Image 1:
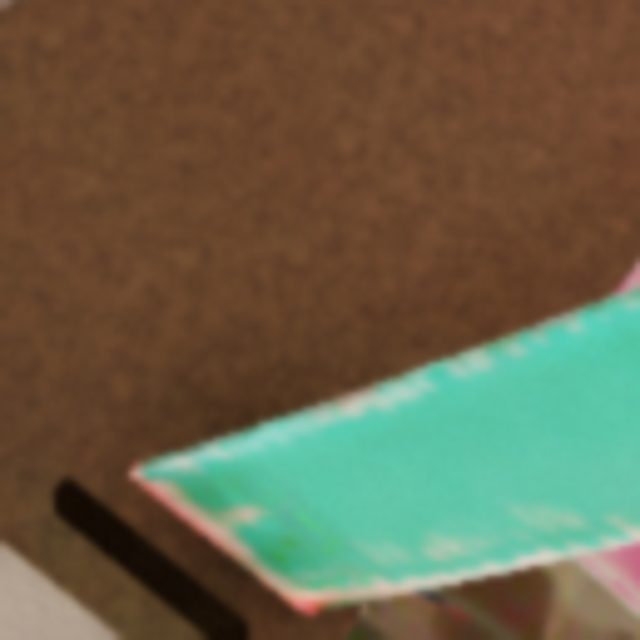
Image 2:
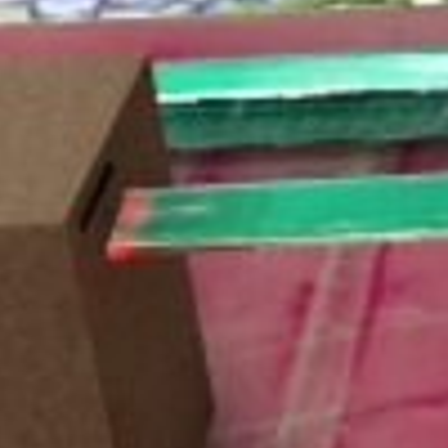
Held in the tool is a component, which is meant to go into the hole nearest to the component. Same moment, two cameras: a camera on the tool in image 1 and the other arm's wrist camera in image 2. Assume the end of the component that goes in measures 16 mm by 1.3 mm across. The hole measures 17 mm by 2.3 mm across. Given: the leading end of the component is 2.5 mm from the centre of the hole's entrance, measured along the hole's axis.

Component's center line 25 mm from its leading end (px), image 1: [354, 489]
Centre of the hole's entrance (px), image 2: [96, 195]
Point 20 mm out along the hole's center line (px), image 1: [262, 550]

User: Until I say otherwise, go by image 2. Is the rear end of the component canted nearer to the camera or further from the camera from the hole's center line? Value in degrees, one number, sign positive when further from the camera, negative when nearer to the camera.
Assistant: 3.8

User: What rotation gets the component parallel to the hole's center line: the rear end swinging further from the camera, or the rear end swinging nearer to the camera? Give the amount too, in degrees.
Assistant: Nearer, 3.8°
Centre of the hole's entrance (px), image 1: [152, 569]
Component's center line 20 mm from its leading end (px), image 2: [266, 214]
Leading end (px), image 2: [116, 222]
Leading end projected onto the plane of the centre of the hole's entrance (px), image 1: [208, 542]
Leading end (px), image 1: [221, 539]
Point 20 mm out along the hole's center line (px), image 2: [244, 188]

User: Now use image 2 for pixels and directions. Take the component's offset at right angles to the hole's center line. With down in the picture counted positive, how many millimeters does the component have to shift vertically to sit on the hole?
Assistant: -3.9 mm

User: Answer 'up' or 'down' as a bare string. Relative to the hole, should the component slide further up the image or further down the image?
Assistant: up
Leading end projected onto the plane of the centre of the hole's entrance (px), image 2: [97, 223]
